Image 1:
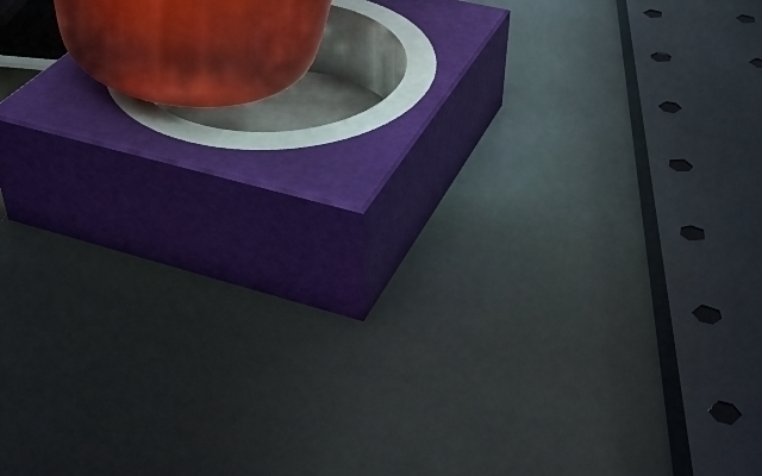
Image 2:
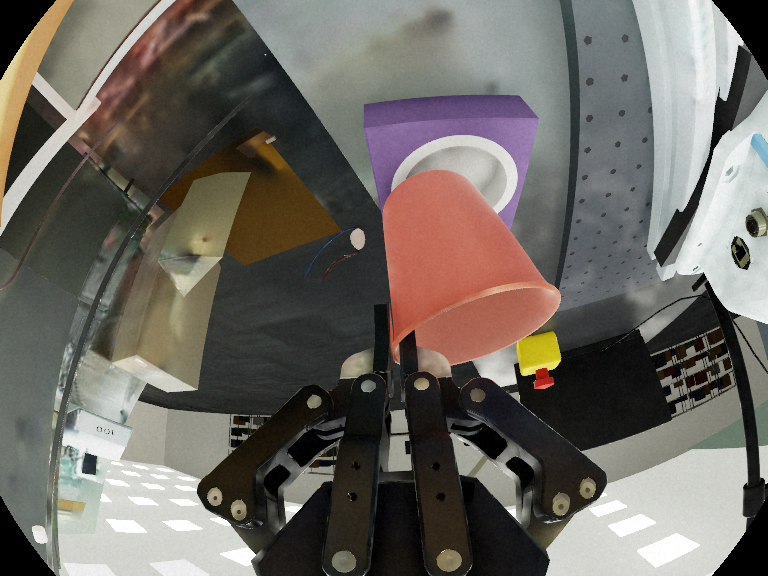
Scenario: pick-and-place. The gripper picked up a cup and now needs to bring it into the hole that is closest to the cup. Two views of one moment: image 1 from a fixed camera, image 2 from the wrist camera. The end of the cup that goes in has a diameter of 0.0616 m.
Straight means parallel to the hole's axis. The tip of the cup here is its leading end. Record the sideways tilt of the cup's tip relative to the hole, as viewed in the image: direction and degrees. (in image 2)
Left, 8.4°
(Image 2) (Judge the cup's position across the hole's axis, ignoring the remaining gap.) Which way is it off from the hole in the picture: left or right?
Left
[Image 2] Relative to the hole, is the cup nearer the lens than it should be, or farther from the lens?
Farther
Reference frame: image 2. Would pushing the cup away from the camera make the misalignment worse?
Yes
